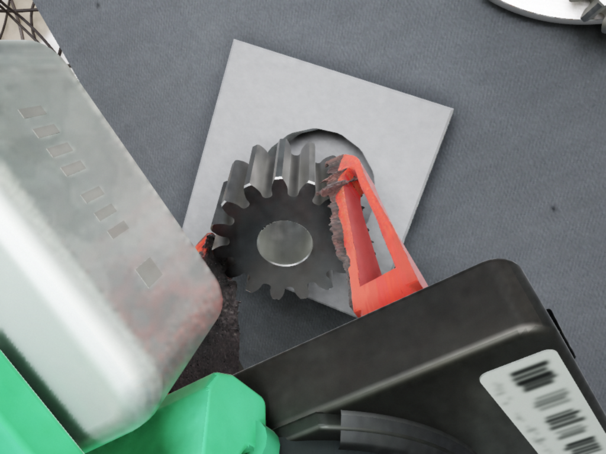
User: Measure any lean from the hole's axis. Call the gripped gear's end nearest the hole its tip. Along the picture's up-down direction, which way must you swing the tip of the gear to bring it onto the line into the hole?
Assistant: Downward
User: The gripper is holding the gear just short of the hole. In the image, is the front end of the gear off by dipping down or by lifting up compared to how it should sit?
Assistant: up
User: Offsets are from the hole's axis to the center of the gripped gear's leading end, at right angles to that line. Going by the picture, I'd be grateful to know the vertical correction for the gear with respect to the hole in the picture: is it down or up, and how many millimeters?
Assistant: Down, 0.8 mm
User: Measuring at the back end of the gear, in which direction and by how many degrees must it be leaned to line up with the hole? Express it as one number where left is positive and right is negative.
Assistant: +13°
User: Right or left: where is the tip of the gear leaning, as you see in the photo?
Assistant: left
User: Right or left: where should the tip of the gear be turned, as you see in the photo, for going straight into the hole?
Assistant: right
